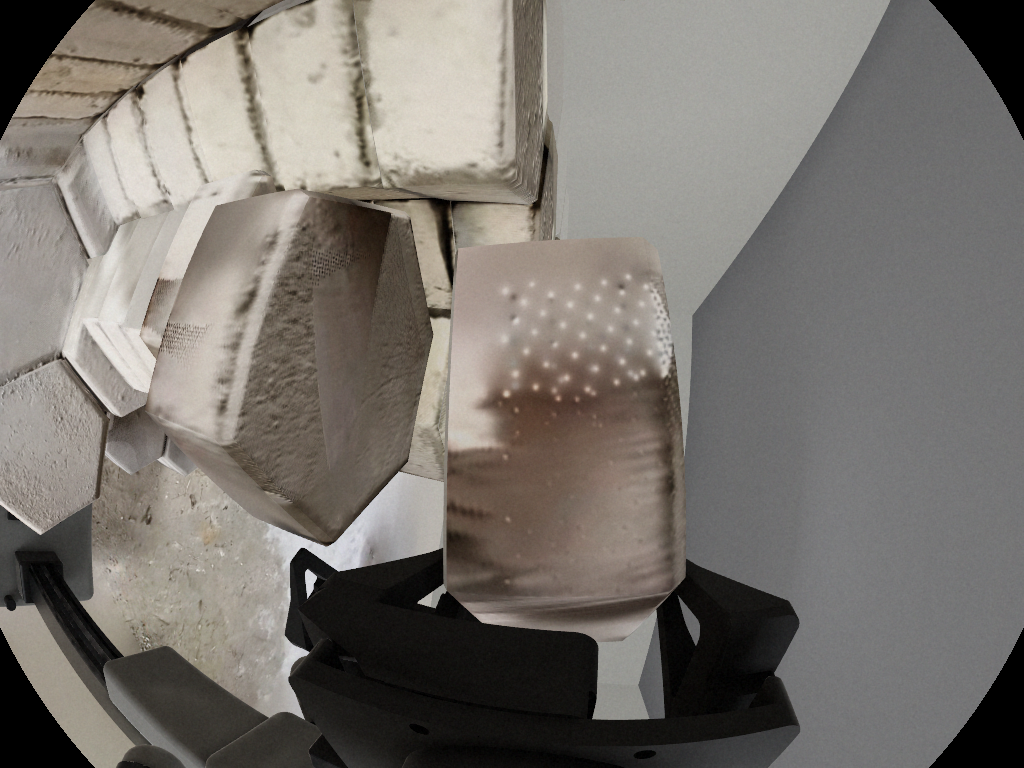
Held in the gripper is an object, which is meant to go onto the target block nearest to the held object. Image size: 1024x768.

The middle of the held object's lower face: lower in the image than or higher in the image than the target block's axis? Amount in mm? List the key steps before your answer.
Leading end at (500, 441), target block at (367, 366)
Gap along the axis ≈ 87.3 mm
Pushed straight on, it lands at (362, 417)
Its miss has a component of 51.7 px toward the bottom of the picture
Scale that way ≈ 1.64 px/mm
Offset = 51.7 / 1.64 = 31.5 mm
Answer: 31.5 mm lower
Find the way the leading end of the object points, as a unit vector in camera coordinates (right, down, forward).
[-0.99, 0.04, 0.14]
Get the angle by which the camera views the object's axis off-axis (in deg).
80
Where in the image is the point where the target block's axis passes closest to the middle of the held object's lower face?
(507, 384)
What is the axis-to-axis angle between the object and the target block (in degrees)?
9
